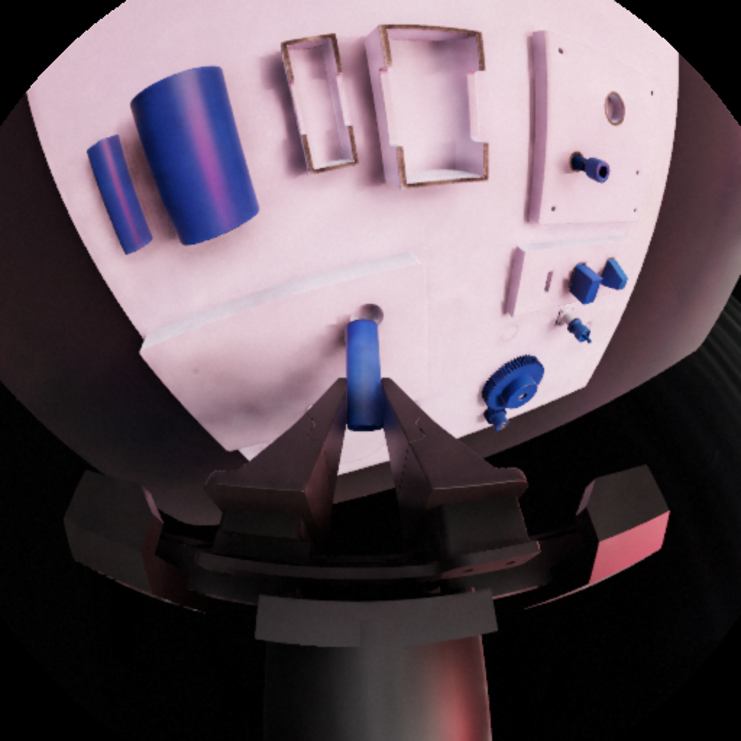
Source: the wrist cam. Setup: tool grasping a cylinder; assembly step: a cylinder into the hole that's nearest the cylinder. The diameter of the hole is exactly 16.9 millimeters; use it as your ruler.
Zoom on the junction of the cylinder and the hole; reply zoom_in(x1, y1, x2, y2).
zoom_in(260, 270, 450, 460)
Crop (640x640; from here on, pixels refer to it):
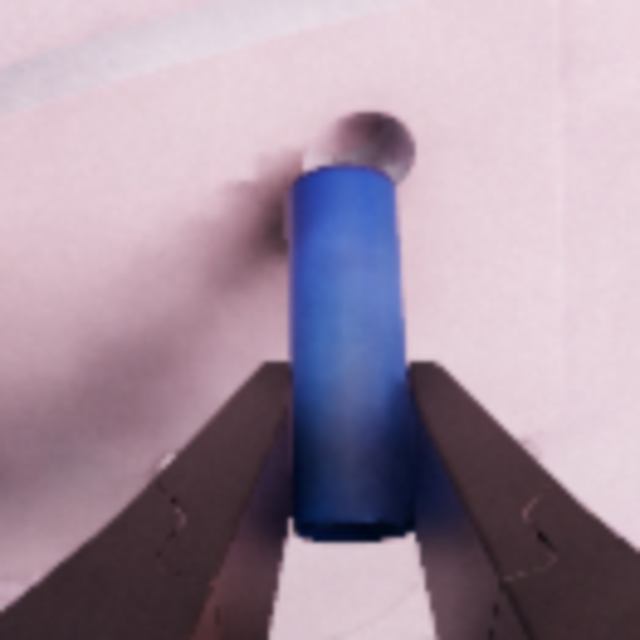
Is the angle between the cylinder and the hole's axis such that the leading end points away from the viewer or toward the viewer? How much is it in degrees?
toward, 18.2 deg
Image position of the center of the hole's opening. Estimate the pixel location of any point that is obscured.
[360, 160]
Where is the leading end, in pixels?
[342, 189]
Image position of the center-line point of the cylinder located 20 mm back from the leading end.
[346, 318]
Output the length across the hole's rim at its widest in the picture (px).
113 px
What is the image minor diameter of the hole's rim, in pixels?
88 px
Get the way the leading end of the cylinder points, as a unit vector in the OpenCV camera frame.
[-0.04, -0.93, 0.37]
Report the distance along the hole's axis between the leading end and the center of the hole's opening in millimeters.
6 mm
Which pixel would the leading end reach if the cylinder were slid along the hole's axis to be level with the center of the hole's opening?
[333, 165]
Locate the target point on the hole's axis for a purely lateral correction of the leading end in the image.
[370, 183]
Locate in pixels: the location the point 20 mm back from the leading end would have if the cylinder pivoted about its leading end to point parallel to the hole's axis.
[378, 283]
